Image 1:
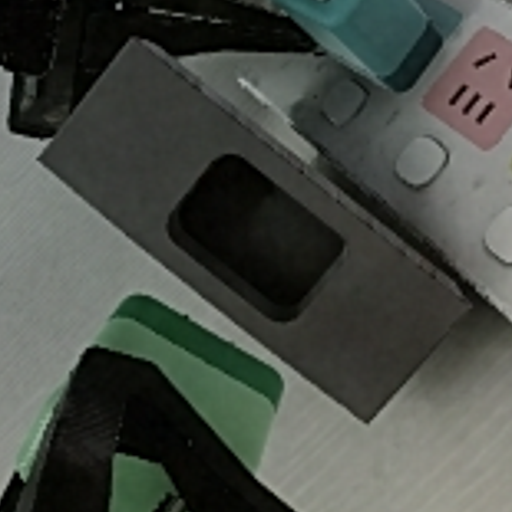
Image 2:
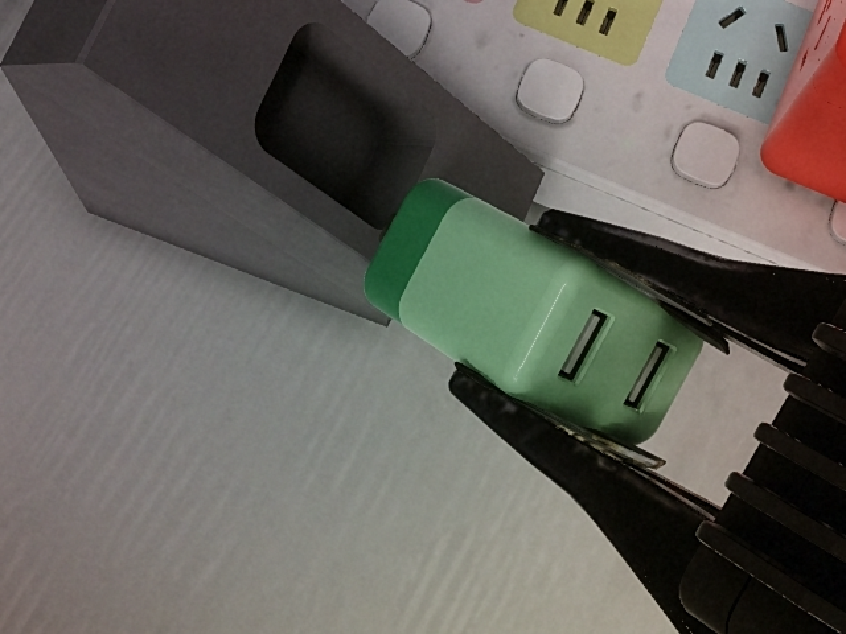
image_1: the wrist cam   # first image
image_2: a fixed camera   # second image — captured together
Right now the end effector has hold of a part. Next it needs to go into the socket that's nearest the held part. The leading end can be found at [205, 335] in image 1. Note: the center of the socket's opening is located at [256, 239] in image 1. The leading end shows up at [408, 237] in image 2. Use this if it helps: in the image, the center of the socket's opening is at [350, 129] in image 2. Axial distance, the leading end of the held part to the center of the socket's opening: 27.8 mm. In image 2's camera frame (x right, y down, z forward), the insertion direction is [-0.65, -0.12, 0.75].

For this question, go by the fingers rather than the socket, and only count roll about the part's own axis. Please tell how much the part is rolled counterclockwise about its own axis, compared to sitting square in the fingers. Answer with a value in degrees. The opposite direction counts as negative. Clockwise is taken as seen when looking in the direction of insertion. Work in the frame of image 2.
2

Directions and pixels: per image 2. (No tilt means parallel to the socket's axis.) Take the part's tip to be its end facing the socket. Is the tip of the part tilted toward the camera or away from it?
away

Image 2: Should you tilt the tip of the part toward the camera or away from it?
toward

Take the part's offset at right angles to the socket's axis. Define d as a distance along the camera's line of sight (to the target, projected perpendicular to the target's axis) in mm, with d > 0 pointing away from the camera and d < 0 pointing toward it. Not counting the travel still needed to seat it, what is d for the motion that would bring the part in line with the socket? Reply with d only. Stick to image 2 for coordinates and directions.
5

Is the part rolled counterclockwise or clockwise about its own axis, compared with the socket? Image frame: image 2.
counterclockwise

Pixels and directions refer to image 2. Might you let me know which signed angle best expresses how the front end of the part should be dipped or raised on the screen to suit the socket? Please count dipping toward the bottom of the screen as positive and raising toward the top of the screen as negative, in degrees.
+15°

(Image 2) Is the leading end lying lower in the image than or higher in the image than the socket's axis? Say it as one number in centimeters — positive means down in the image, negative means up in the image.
2.1

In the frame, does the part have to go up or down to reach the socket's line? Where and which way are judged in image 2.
It has to go up in the frame.
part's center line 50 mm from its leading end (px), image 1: [141, 457]
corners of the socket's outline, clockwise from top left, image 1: [226, 143], [357, 248], [285, 332], [157, 229]
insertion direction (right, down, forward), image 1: [0.11, 0.03, 0.99]
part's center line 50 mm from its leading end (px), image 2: [572, 335]
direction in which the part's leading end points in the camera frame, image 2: [-0.57, -0.38, 0.73]
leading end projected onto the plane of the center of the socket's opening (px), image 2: [323, 228]
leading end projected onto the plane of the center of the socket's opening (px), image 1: [219, 309]

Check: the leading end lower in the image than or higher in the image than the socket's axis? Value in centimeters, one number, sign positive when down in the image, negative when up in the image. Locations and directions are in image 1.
2.0

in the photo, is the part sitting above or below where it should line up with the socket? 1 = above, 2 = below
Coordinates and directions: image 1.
2
